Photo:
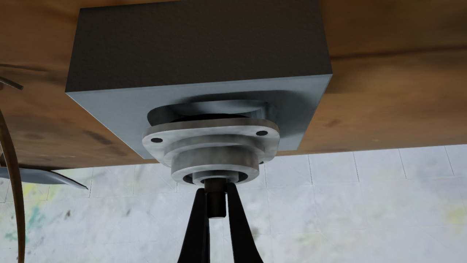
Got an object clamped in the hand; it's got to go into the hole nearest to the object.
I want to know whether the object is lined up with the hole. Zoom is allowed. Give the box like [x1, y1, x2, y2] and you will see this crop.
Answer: [60, 0, 310, 250]
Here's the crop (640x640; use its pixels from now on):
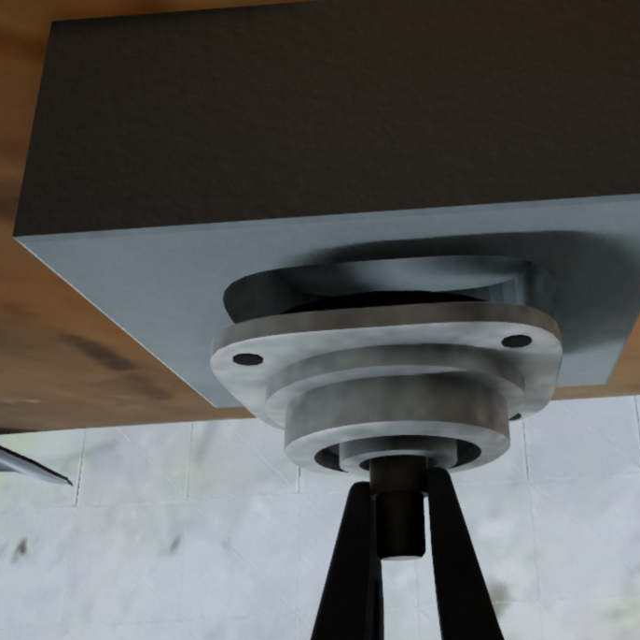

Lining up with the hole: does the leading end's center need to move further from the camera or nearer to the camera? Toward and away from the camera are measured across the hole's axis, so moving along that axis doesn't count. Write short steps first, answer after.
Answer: Leading end at (395, 352), hole at (398, 330)
Gap along the axis ≈ 7.5 mm
Pushed straight in, it lands at (394, 314)
Its miss has a component of 15.7 px nearer to the camera
Scale that way ≈ 2.07 px/mm
Offset = 15.7 / 2.07 = 7.6 mm
Answer: Further
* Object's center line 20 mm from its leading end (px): (398, 463)
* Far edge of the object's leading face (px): (397, 397)
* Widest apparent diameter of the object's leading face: 292 px
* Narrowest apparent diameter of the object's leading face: 106 px
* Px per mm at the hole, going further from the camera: 2.0
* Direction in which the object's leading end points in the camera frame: [-0.05, -0.93, 0.38]
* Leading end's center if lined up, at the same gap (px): (399, 367)
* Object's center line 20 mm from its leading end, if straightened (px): (398, 463)
